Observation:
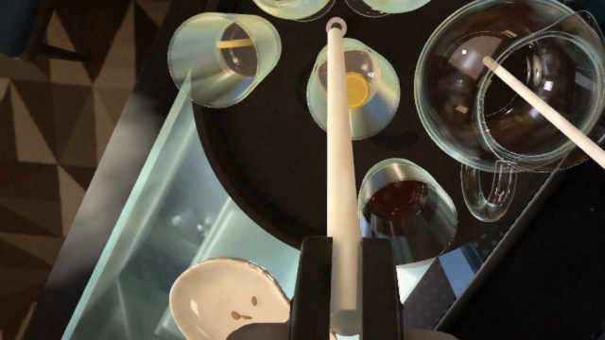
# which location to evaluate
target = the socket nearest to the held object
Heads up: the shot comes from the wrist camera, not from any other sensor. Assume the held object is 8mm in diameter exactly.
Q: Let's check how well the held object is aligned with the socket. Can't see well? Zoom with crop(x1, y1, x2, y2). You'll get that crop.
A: crop(280, 0, 380, 100)
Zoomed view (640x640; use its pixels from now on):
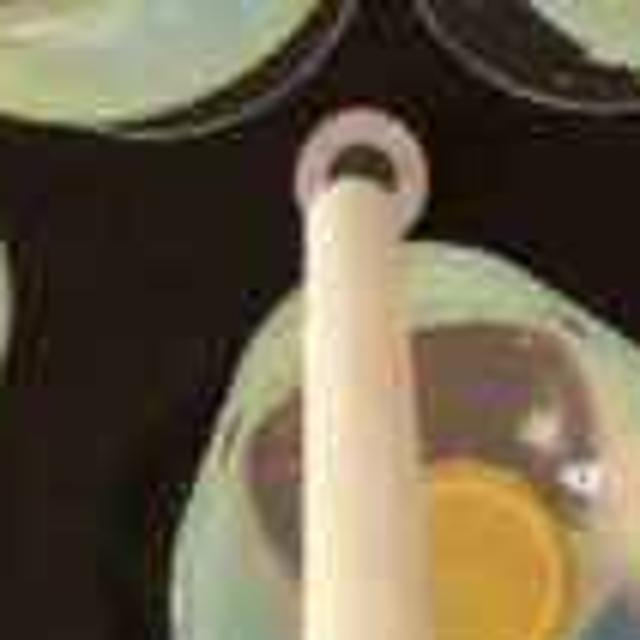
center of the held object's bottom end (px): [352, 224]
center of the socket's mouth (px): [361, 180]
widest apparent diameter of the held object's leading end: 95 px
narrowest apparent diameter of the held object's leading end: 91 px
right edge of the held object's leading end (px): [400, 224]
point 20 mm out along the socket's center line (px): [361, 185]
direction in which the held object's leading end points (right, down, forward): [0.04, -0.51, 0.86]
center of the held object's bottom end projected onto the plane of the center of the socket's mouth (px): [355, 176]
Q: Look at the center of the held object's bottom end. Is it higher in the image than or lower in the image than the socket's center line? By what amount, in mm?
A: 0.5 mm higher
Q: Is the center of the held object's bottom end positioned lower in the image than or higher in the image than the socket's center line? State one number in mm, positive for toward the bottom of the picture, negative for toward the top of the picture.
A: -0.5
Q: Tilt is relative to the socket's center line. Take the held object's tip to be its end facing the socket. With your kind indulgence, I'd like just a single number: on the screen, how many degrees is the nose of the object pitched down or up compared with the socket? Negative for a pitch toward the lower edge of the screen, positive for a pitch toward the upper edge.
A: +14°
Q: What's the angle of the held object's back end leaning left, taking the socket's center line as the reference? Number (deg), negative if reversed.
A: -1
